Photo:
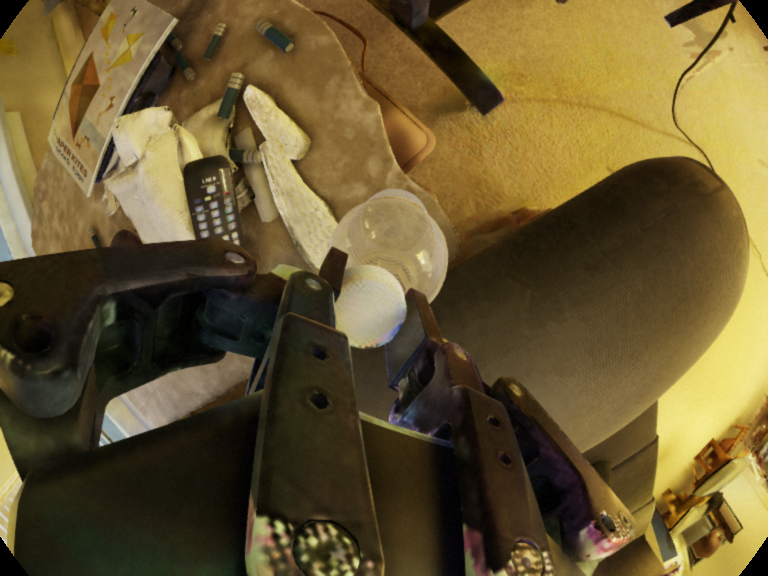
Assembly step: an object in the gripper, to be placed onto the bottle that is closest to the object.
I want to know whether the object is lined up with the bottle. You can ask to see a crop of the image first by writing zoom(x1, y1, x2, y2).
zoom(270, 160, 440, 330)
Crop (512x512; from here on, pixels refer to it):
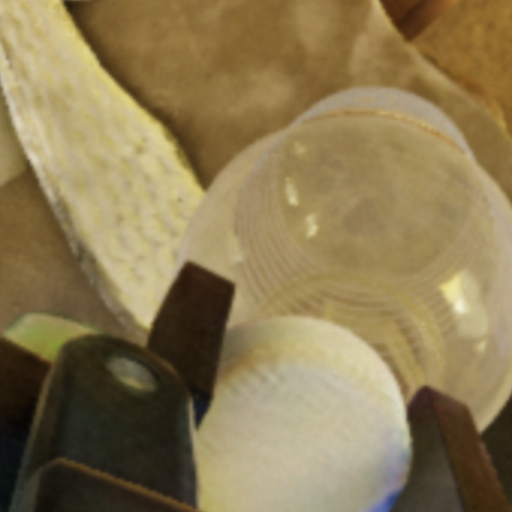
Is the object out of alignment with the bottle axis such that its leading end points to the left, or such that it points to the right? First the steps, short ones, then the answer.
Leading end at [286, 427]
10 mm back along its center line: [286, 464]
If it were straight, that would be at [276, 463]
The difference has a component of 10.2 px to the right
At about 8.84 px/mm, that's 10.2 / 8.84 = 1.2 mm
Its tail end leans asin(1.2 / 10) = 7° that way, so its leading end points to the left
Answer: Left
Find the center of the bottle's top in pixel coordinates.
[334, 401]
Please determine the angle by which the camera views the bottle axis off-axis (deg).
23
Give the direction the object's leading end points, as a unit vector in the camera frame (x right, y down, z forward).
[-0.05, -0.38, 0.92]
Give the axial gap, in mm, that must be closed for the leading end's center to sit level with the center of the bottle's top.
9.7 mm
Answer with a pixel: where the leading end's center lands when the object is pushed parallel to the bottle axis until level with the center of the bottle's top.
[295, 397]
